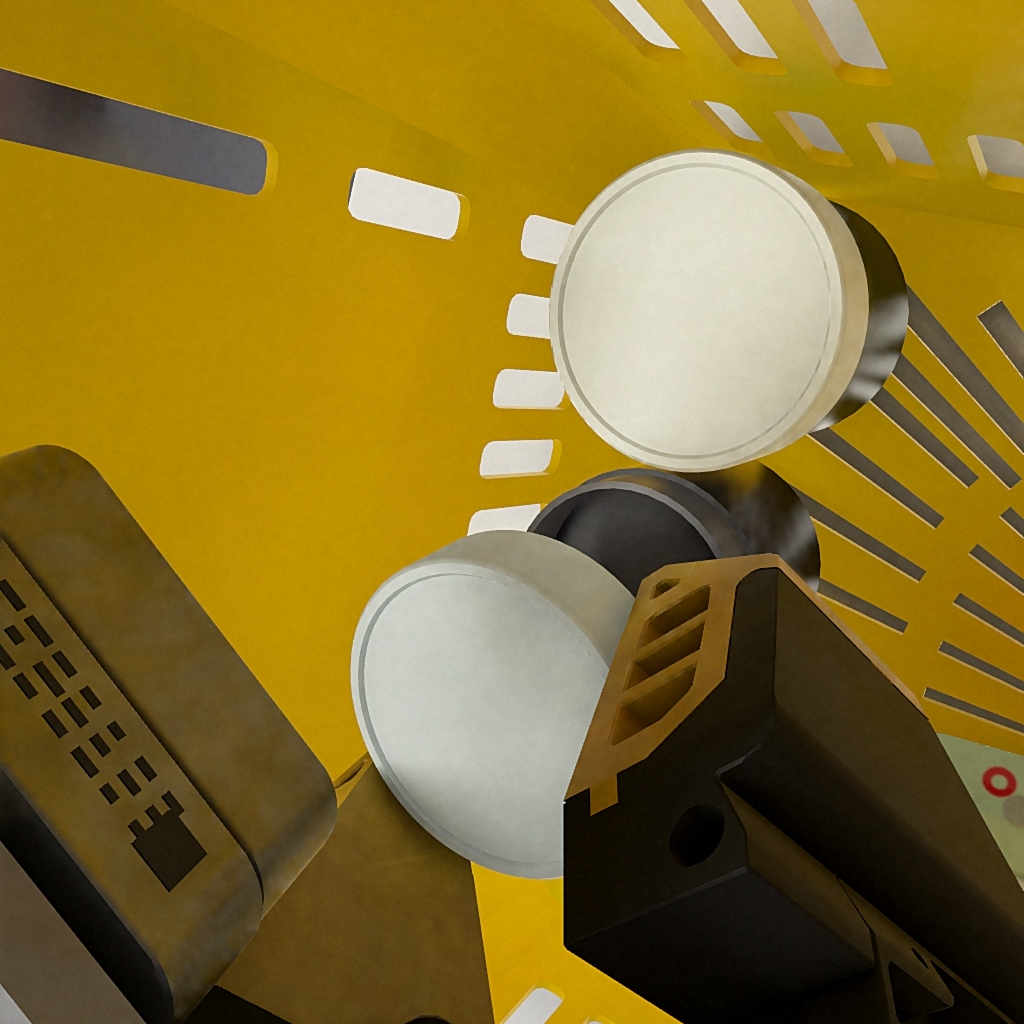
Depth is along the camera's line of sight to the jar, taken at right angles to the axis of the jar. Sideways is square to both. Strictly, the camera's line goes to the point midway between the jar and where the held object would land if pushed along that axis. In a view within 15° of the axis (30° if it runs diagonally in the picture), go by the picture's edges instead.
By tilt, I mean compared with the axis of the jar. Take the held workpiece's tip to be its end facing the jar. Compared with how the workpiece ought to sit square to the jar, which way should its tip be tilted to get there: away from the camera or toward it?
Away from the camera

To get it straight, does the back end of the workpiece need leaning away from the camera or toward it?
Toward the camera

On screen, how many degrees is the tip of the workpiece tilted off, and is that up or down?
6.1°, up

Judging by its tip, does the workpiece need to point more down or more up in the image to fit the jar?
down

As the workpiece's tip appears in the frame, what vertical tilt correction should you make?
Tip tilted down

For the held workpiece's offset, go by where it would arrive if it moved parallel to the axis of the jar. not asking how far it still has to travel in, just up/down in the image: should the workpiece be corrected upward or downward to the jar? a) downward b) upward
b

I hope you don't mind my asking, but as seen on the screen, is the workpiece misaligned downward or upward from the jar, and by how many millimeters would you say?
Downward, 5.2 mm
